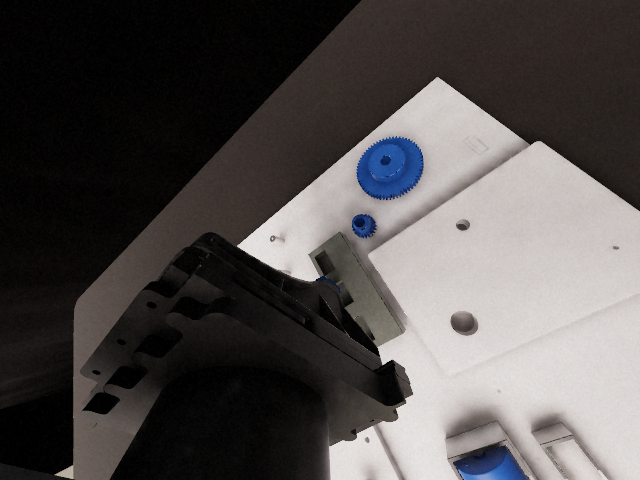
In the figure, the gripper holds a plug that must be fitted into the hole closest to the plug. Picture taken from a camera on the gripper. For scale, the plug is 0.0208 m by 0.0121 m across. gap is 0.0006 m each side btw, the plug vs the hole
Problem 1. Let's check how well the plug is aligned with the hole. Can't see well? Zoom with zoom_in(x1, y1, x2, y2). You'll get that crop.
zoom_in(280, 230, 380, 330)
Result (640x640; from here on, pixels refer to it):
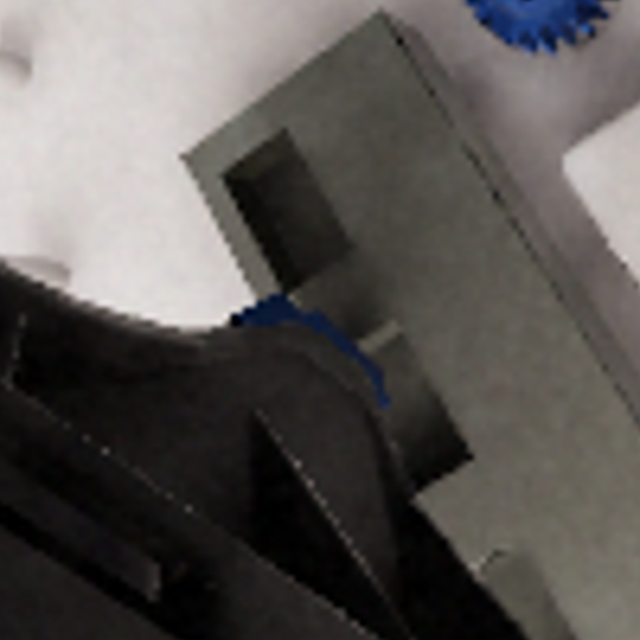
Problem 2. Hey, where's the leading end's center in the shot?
(333, 359)
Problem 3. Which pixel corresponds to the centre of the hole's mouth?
(395, 410)
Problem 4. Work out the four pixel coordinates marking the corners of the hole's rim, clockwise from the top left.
(322, 366), (394, 318), (474, 458), (396, 505)
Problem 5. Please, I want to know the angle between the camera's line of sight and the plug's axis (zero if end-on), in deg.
23.8°
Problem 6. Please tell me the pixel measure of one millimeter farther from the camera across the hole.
6.7
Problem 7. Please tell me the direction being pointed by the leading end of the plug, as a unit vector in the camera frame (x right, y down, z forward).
[0.39, -0.03, 0.92]
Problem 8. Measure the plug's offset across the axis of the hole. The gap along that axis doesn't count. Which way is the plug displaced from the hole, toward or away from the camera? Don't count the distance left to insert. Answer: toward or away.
away
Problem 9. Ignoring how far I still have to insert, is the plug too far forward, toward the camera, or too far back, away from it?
It's too far back.
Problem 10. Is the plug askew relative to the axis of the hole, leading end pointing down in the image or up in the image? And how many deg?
Hard to tell from this view: somewhere between 38.0° up and 9.0° up. I'd look again from closer, or from another side.
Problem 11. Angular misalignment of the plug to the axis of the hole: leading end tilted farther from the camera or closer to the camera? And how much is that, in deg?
Can't tell exactly from this view: probably between 1.0° closer and 28.0° farther. I'd look again from closer, or from another side.
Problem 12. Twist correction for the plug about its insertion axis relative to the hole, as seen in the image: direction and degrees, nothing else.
clockwise 14.3°
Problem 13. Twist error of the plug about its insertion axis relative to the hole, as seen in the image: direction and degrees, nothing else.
counterclockwise 14.3°
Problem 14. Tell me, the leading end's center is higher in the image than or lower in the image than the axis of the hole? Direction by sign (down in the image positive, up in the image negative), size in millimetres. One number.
-7
